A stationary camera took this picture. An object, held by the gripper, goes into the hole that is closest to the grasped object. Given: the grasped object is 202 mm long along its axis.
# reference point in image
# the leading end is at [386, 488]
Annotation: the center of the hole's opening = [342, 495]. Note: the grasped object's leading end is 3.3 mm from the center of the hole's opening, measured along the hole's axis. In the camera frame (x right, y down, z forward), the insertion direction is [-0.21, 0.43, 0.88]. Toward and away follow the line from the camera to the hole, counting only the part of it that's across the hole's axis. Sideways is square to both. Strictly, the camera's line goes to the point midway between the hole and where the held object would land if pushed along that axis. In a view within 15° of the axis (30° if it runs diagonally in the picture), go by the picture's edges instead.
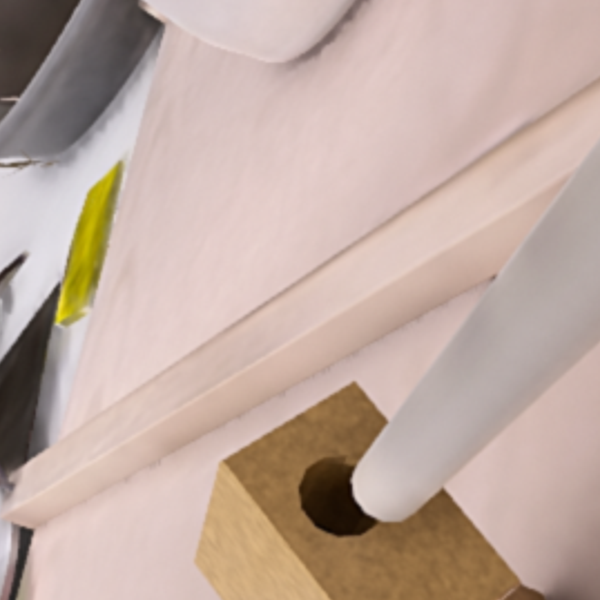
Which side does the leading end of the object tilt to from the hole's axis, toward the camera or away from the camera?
toward
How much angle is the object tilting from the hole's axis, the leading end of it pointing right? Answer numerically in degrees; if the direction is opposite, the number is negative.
-6
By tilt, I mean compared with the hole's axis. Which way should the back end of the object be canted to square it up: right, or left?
It should be canted left.
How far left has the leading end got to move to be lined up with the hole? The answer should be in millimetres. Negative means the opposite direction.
4
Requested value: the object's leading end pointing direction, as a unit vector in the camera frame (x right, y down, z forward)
[-0.32, 0.42, 0.85]
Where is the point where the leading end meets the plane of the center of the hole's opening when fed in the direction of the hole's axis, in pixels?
[378, 500]
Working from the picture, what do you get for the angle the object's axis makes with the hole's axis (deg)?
7°
